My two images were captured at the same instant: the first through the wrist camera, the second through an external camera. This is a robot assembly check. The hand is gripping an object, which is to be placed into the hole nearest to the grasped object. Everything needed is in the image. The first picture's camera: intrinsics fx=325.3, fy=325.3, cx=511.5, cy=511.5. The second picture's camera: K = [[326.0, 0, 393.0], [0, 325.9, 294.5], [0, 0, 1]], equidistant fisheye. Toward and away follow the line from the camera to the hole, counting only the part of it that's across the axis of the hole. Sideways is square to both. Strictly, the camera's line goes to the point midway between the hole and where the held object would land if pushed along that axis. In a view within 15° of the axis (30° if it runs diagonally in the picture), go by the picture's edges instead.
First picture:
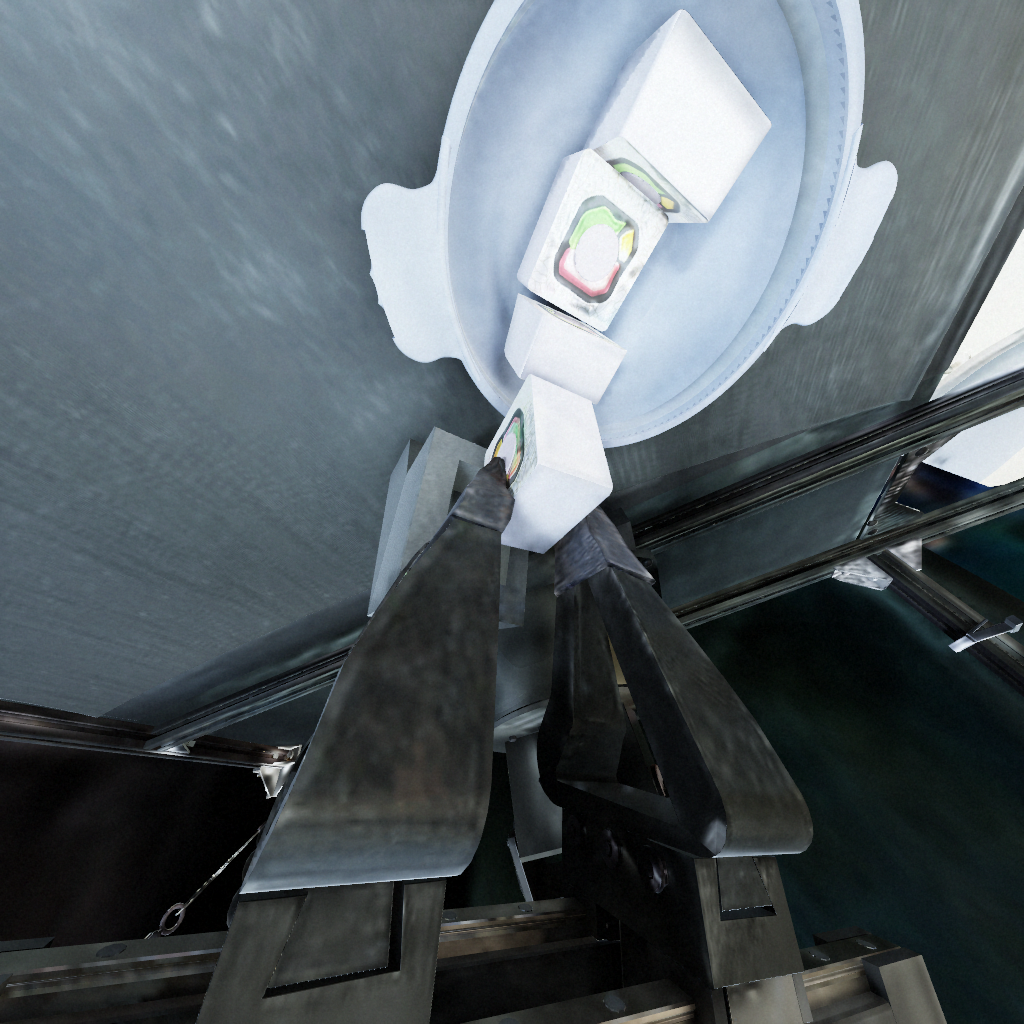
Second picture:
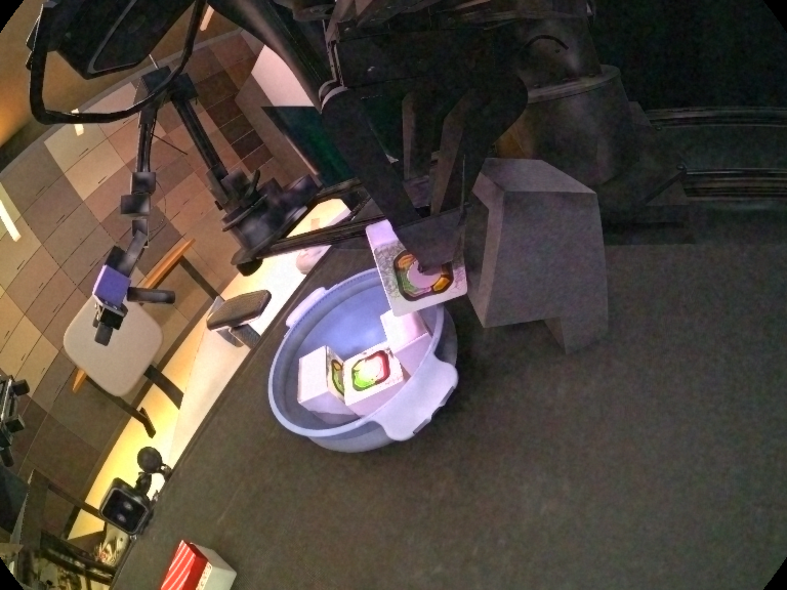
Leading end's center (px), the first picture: (511, 501)
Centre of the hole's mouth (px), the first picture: (481, 520)
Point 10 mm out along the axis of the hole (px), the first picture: (495, 510)
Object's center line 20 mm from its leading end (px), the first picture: (538, 465)
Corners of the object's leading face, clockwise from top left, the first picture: (484, 454), (535, 471), (541, 555), (479, 541)
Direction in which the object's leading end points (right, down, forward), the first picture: [-0.43, 0.54, 0.73]
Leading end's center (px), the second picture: (455, 248)
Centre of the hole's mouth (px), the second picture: (474, 241)
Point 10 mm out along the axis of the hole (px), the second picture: (452, 242)
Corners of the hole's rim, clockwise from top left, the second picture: (468, 187), (489, 209), (478, 295), (462, 265)
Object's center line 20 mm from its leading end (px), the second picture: (414, 261)
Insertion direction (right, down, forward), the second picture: [0.99, -0.11, 0.08]
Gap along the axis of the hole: 6.1 mm
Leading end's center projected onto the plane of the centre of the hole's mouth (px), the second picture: (467, 247)
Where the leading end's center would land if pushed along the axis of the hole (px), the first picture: (503, 507)
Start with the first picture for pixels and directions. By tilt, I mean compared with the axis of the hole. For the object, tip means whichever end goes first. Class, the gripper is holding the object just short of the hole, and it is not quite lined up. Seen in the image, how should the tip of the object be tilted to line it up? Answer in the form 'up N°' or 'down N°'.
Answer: up 12°
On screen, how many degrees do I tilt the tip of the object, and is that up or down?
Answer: 12°, up
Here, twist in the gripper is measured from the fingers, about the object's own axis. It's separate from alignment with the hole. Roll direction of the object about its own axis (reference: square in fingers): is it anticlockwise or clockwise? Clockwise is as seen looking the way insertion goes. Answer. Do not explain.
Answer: Anticlockwise
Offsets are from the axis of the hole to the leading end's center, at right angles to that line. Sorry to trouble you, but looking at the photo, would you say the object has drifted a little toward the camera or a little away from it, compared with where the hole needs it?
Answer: away
